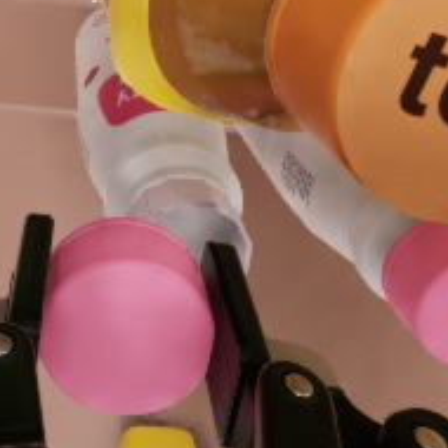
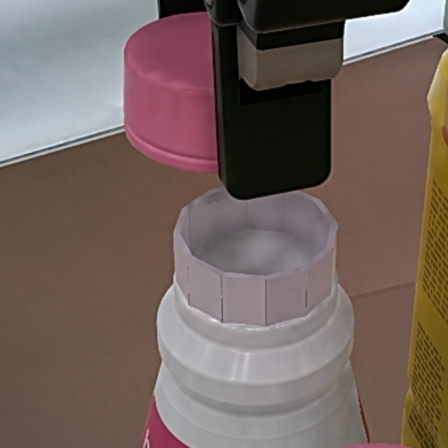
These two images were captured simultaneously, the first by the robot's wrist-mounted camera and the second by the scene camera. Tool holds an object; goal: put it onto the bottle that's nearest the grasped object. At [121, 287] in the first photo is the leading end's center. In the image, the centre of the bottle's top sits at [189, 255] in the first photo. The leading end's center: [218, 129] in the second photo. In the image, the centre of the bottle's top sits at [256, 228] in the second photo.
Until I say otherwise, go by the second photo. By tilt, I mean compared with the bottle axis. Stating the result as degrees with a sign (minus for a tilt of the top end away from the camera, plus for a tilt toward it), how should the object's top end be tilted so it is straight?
+3.8°

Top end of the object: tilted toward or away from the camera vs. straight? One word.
away

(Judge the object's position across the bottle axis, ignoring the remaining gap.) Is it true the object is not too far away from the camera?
No

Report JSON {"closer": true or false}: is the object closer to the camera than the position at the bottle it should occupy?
{"closer": false}

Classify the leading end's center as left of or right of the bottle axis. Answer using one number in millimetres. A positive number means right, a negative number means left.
-7.6

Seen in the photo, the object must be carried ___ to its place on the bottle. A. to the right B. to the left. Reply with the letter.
A

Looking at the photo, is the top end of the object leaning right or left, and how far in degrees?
Right, 2.2°

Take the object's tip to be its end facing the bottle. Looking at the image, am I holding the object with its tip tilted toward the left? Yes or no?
Yes

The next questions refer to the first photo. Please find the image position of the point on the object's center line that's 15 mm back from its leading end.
[124, 330]

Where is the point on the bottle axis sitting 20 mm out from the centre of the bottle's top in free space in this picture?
[207, 309]

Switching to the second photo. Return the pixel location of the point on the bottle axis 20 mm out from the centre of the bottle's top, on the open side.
[256, 147]

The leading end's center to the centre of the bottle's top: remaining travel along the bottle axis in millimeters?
12.7 mm

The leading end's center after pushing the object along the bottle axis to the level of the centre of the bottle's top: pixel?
[219, 178]

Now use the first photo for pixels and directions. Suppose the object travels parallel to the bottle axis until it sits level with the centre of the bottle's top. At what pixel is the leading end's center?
[117, 254]

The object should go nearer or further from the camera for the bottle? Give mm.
Further, 5.0 mm.

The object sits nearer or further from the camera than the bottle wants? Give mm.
Nearer, 5.0 mm.
